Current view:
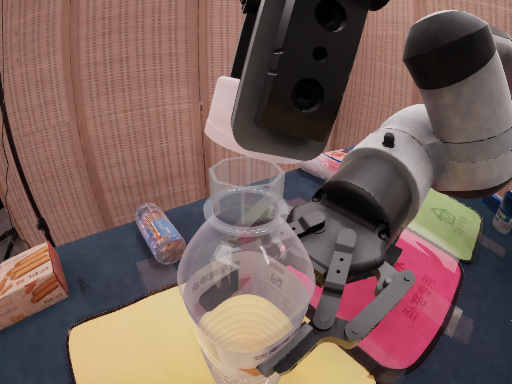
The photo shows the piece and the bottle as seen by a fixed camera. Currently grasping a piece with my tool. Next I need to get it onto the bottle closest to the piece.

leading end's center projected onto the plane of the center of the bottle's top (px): (254, 175)
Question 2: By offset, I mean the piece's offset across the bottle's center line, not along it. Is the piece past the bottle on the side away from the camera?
No
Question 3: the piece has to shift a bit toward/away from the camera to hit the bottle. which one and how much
away, 3.7 mm
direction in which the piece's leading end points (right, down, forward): [-0.28, 0.85, 0.44]
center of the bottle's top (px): (246, 170)
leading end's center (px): (255, 141)
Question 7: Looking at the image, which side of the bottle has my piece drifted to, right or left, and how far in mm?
Right, 2.6 mm
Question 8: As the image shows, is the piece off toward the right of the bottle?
Yes
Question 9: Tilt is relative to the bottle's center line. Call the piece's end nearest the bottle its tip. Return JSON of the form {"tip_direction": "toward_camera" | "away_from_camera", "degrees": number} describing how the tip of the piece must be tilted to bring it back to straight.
{"tip_direction": "away_from_camera", "degrees": 2}
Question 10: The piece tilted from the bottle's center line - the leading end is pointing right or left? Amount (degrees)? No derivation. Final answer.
14 degrees left
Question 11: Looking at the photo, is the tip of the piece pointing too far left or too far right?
It's pointing too far left.
